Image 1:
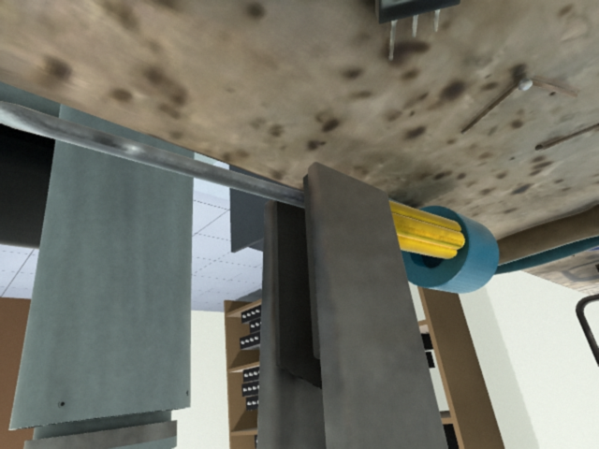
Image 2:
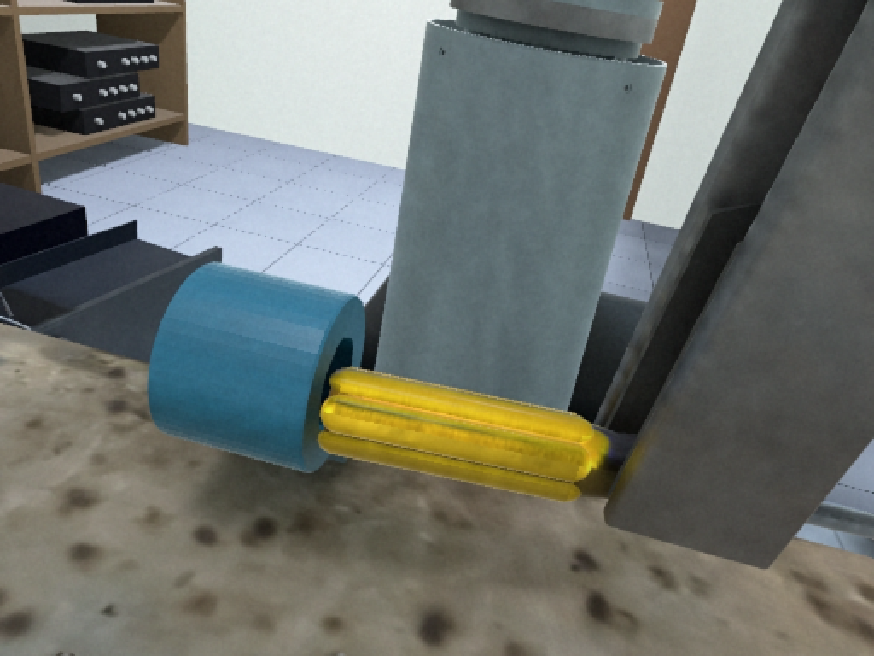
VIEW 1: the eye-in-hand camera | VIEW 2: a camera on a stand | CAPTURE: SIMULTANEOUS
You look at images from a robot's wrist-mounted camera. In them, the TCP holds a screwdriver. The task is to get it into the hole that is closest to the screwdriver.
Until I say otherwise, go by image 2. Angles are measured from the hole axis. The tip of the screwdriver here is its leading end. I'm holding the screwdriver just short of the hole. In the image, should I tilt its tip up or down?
Up
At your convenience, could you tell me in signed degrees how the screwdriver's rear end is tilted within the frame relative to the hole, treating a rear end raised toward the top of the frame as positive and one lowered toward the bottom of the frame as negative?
+2.3°
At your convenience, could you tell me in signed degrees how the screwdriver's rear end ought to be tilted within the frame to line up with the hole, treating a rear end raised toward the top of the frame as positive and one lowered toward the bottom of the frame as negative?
-2.3°
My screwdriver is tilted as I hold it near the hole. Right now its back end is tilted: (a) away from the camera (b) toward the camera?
a
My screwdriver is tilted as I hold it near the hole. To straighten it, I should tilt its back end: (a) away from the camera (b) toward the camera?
b
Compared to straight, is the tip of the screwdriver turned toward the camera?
Yes
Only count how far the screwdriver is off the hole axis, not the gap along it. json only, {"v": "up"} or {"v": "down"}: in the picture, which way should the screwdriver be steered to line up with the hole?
{"v": "up"}
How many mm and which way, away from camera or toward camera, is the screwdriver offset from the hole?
9 mm toward the camera.
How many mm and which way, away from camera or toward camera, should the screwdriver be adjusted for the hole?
9 mm away from the camera.
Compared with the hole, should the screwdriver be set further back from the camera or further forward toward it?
Further back
